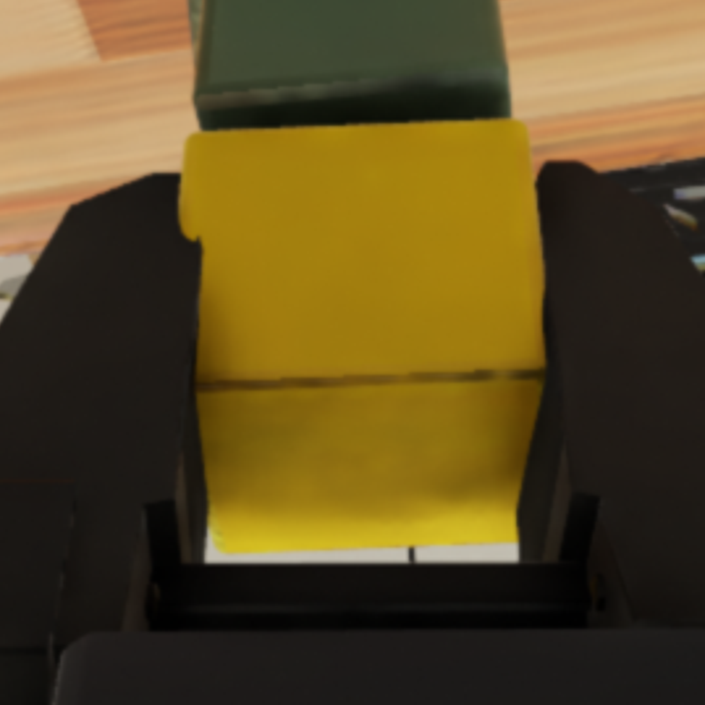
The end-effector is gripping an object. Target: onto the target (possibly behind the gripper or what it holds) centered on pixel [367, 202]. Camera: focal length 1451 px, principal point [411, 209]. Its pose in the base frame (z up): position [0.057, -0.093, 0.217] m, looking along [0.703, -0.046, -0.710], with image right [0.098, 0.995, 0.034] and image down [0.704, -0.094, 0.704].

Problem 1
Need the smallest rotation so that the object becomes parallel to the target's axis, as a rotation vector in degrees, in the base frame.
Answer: [-1, -6, 0]
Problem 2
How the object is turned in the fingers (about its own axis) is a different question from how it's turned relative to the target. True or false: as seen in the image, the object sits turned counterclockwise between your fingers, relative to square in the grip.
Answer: True
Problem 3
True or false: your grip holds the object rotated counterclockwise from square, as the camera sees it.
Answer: True
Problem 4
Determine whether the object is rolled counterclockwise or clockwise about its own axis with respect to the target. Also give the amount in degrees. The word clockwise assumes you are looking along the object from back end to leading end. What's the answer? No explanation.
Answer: clockwise, 4°
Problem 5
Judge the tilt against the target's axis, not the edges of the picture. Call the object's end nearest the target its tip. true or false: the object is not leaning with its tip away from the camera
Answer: true
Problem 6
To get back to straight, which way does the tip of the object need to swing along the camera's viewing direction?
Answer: Away from the camera
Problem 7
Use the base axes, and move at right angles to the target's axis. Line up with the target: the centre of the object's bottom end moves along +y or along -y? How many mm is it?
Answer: 0 mm
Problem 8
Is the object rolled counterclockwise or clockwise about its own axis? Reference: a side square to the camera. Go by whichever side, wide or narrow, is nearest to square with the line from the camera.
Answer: counterclockwise
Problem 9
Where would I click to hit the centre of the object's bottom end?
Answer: [365, 225]
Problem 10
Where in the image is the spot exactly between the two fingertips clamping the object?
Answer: [364, 256]
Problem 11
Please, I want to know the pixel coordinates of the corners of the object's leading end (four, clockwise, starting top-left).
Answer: [182, 126], [530, 112], [519, 308], [225, 320]
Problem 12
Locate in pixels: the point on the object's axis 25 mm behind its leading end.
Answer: [368, 460]
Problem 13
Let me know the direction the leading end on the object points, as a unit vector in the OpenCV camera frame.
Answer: [-0.03, -0.78, 0.63]
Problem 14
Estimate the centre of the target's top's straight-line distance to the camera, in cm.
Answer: 13.8 cm
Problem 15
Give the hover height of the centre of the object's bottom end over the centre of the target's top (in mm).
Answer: 3 mm
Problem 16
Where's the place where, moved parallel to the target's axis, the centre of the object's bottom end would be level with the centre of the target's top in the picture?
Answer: [364, 202]
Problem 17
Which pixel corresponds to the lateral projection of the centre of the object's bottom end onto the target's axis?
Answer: [368, 225]
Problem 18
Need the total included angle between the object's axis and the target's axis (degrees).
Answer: 6°
